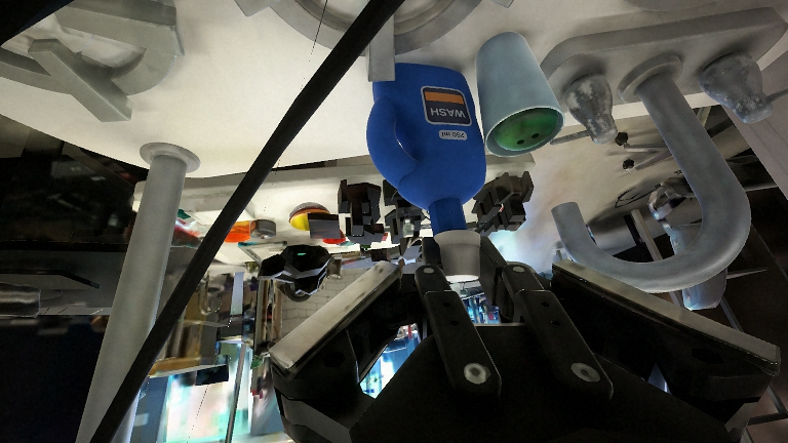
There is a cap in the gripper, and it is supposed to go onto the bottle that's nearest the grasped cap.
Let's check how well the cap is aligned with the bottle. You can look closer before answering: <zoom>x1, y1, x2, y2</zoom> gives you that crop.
<zoom>410, 200, 520, 310</zoom>
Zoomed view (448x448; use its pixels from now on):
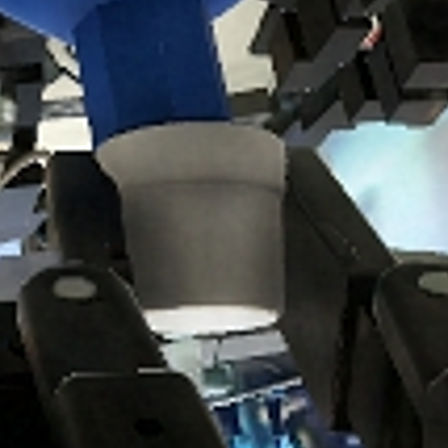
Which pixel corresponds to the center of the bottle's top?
x=164, y=140
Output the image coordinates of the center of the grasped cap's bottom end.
x=187, y=151
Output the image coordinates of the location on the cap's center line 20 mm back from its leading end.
x=197, y=298
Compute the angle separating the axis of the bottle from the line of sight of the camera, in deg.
71°
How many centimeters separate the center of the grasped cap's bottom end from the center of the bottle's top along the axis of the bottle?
0.3 cm
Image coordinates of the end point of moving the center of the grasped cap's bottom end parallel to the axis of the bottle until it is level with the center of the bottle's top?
x=183, y=128
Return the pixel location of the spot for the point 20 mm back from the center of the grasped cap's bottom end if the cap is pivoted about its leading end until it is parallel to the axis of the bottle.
x=217, y=295
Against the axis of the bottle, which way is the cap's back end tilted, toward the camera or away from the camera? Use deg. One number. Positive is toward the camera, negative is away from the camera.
-1
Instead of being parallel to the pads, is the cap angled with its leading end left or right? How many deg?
Right, 1°
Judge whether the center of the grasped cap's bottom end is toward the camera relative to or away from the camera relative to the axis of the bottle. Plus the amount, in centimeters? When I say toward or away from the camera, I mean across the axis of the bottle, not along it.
Toward, 0.4 cm
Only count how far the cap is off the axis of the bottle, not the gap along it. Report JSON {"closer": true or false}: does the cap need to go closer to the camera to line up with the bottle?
{"closer": false}
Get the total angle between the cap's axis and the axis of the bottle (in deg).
7°
